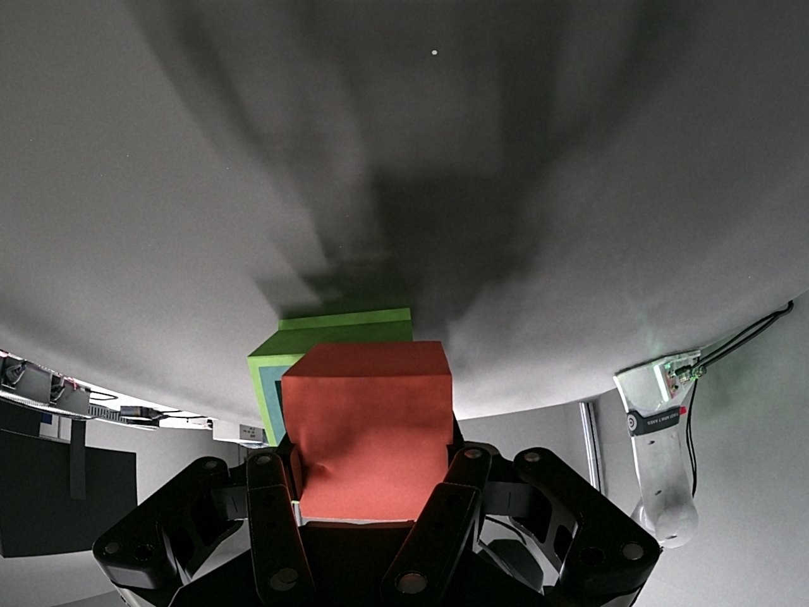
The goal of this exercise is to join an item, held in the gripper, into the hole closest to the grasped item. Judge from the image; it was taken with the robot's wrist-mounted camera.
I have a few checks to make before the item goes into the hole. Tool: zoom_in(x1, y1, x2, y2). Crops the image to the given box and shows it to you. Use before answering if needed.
zoom_in(200, 120, 600, 520)
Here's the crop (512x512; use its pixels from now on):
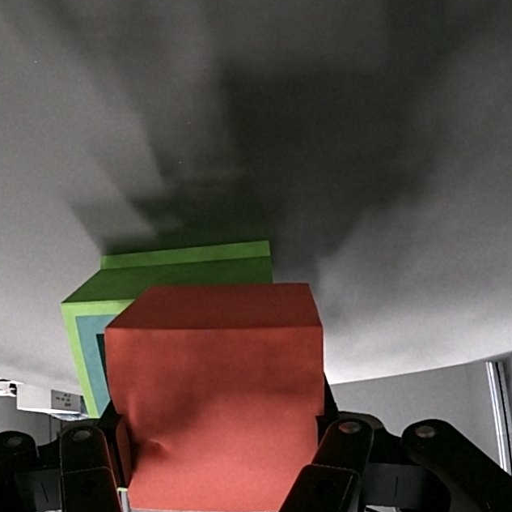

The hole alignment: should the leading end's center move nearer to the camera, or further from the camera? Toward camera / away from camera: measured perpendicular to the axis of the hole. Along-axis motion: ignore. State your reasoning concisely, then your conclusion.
Leading end at (232, 364), hole at (180, 400)
Gap along the axis ≈ 5.5 mm
Pushed straight in, it lands at (233, 357)
Its miss has a component of 53.1 px nearer to the camera
Scale that way ≈ 2.04 px/mm
Offset = 53.1 / 2.04 = 26.0 mm
Answer: further

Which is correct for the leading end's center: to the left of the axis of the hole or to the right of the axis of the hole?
right

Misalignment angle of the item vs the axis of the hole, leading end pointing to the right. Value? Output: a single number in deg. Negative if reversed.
1

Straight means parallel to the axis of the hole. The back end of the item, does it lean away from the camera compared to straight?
No

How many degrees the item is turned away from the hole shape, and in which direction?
3° clockwise

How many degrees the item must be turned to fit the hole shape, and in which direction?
3° counterclockwise
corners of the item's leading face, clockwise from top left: (148, 285), (311, 280), (310, 431), (164, 433)
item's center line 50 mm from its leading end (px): (225, 429)
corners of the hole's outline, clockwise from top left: (94, 333), (245, 325), (260, 456), (127, 459)
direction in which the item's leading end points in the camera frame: [-0.01, -0.12, 0.99]
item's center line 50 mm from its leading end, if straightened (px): (224, 441)
